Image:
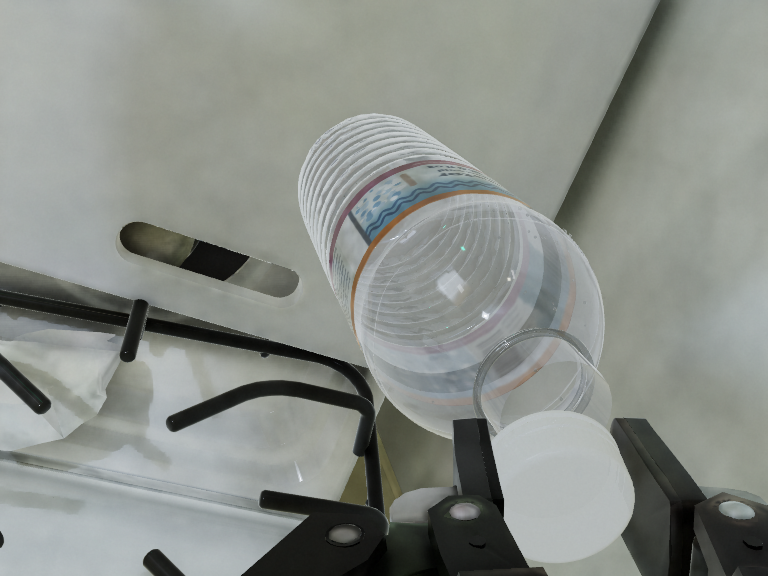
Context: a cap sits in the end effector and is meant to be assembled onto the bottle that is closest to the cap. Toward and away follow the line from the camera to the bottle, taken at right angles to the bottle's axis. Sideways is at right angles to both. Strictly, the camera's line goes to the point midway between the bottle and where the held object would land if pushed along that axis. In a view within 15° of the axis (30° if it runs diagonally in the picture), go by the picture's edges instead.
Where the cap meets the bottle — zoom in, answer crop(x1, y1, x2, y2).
crop(360, 206, 730, 576)
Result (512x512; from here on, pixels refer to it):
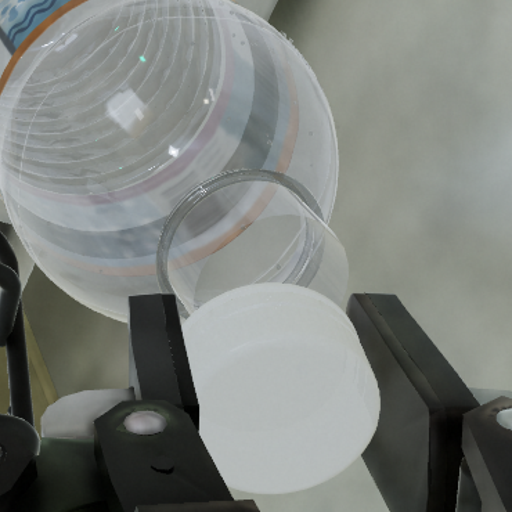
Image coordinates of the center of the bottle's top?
x=244, y=253
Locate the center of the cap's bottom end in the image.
x=262, y=364
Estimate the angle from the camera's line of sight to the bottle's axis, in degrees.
37
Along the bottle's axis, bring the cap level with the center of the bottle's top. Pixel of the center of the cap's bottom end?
x=222, y=309
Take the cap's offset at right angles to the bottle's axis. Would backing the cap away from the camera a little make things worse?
Yes
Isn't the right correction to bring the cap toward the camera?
Yes
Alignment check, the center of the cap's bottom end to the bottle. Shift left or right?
right
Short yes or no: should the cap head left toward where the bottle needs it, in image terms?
No
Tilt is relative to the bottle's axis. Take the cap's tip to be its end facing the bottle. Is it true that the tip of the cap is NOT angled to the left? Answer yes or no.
yes
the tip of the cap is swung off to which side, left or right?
right
